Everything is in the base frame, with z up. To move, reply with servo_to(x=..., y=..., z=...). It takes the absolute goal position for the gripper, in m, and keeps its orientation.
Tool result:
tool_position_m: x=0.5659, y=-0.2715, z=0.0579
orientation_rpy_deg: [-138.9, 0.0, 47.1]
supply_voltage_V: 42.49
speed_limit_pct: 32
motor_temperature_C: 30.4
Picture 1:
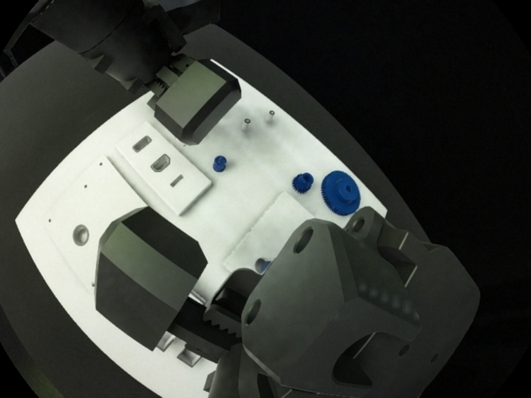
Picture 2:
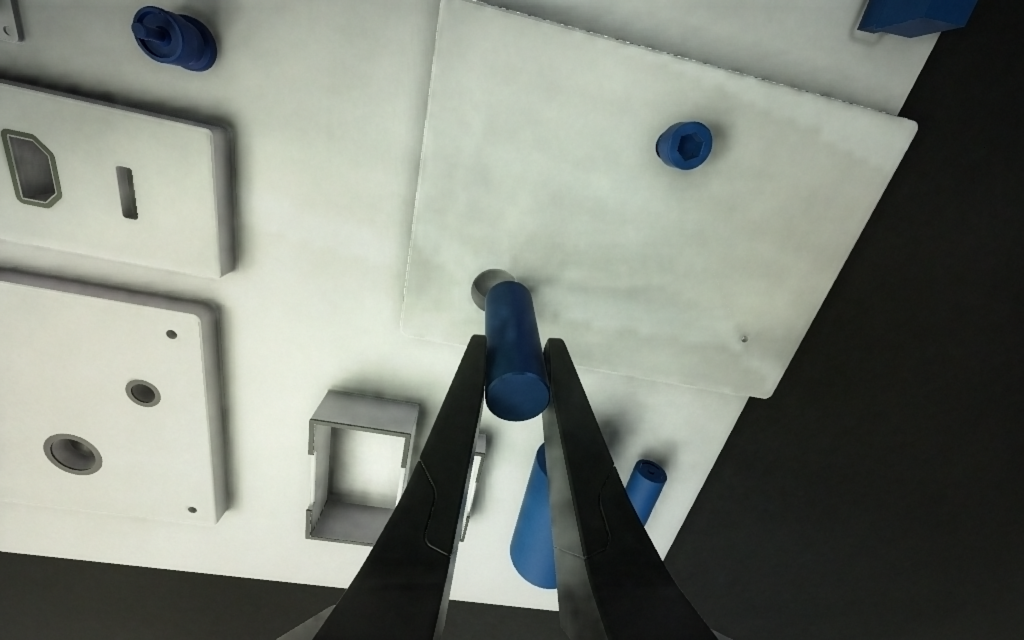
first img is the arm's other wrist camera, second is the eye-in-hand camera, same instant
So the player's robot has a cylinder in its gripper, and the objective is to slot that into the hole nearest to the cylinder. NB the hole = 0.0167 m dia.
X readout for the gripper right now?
0.5659 m

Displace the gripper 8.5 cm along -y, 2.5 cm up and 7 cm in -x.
servo_to(x=0.4959, y=-0.3565, z=0.0829)
